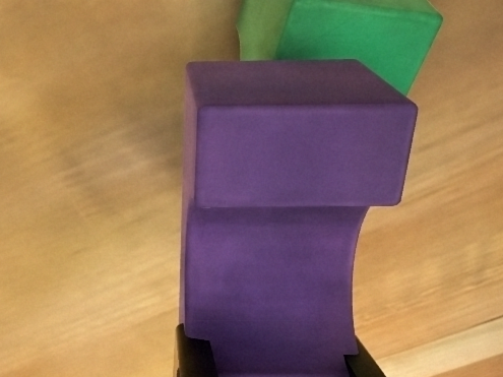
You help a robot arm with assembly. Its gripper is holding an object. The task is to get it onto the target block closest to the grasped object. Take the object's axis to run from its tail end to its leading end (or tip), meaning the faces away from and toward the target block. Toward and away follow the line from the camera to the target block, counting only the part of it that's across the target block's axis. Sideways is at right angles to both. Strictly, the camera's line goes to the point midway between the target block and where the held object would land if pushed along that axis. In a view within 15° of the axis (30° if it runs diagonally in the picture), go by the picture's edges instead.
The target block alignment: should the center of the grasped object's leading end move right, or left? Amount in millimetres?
Right, 19 mm
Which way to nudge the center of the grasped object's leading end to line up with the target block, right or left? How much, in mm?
Right, 19 mm
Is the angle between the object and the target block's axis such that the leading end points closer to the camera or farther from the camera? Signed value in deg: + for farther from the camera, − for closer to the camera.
17
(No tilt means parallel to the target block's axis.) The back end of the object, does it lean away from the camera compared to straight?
No
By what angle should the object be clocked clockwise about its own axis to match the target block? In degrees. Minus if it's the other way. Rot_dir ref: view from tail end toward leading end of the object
10
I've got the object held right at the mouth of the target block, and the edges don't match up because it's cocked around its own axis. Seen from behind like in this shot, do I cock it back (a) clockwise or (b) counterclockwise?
a
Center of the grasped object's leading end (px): (258, 218)
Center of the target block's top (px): (315, 149)
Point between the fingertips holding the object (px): (259, 363)
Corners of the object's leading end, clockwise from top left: (185, 60), (359, 57), (317, 346), (177, 346)
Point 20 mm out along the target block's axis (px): (338, 196)
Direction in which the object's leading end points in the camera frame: [0.03, -0.49, 0.87]
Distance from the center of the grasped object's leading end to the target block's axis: 20 mm
